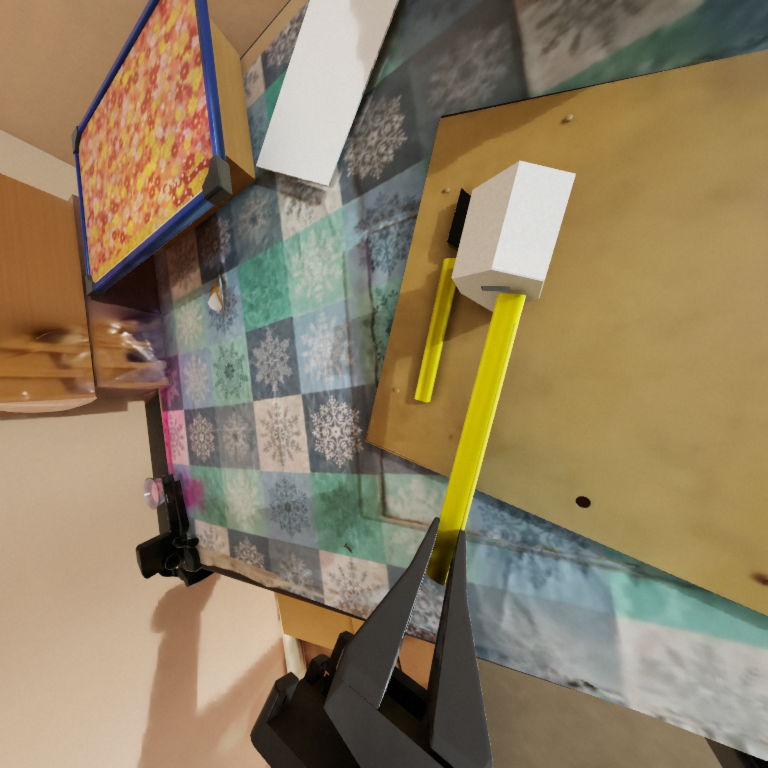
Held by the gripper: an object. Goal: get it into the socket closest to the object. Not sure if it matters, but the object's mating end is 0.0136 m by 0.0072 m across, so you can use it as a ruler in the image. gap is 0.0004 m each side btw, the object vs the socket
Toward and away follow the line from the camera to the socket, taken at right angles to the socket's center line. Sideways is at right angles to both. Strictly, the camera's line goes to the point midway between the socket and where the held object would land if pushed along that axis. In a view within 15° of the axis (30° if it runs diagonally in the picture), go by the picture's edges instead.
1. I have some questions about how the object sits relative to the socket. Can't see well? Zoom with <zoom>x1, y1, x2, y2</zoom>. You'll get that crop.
<zoom>460, 270, 580, 390</zoom>
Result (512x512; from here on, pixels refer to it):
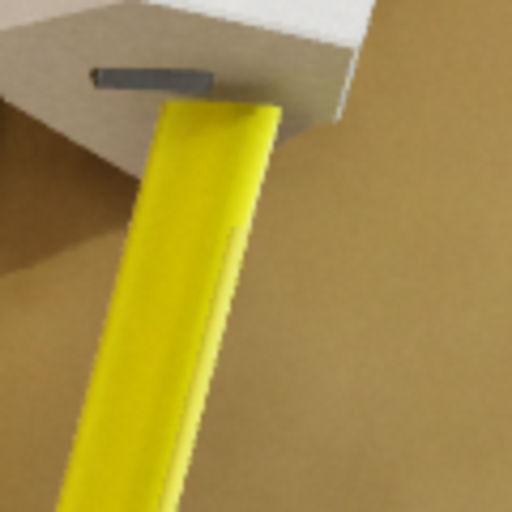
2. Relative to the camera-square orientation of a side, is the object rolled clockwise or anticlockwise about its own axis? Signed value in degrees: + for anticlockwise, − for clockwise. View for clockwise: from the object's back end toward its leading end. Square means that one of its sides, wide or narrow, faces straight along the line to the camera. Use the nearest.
5.2
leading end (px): [219, 108]
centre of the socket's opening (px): [151, 79]
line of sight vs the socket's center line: 71.4 deg
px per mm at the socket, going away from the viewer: 2.8
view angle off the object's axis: 75.5 deg
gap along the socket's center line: 3 mm
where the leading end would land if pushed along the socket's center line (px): [225, 86]
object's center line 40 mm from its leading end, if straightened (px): [131, 426]
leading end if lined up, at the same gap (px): [145, 100]
